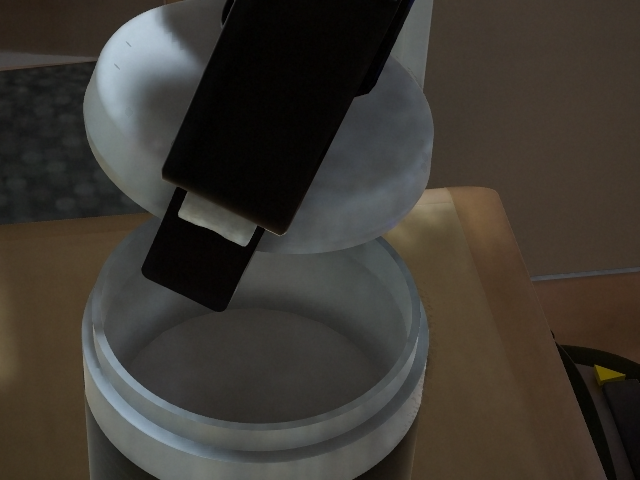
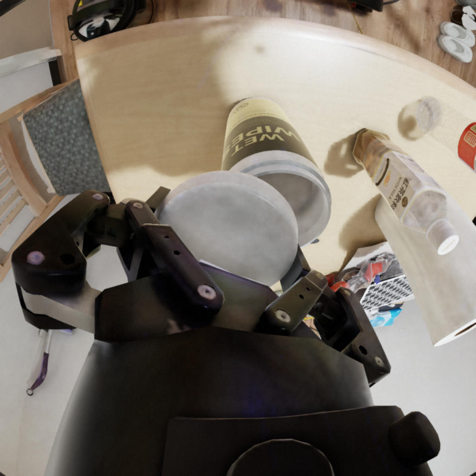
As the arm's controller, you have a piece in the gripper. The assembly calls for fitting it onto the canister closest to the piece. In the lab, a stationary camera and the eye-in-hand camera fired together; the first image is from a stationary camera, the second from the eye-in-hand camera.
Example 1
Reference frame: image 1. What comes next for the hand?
Swing the piece's tail end 10° to the left and 4° toward the viewer, pivoting on its leading end. Shift the piece 0.1 cm to the right and 3.4 cm toward the viewer. Then guide it straight on.

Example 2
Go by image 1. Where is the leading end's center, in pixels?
(257, 139)

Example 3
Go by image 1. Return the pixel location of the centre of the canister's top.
(257, 301)

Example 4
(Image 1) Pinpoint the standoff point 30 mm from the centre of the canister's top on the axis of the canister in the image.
(259, 207)

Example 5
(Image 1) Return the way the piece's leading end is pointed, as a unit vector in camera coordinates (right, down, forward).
[-0.21, 0.76, 0.62]

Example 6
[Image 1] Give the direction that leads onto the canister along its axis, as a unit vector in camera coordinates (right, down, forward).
[-0.05, 0.73, 0.68]

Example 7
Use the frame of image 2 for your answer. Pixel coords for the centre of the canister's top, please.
(277, 219)

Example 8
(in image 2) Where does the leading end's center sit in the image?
(226, 236)

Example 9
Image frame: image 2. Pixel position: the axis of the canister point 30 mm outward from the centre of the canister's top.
(282, 252)

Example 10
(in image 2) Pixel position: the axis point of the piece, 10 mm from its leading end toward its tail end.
(225, 246)

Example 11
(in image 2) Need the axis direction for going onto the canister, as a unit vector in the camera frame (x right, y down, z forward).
[0.01, -0.72, 0.69]

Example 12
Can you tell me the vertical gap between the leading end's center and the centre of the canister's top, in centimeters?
2.1

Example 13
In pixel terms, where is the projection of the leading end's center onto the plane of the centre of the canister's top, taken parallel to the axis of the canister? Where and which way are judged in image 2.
(227, 213)

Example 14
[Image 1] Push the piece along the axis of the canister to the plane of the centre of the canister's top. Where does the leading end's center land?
(255, 204)
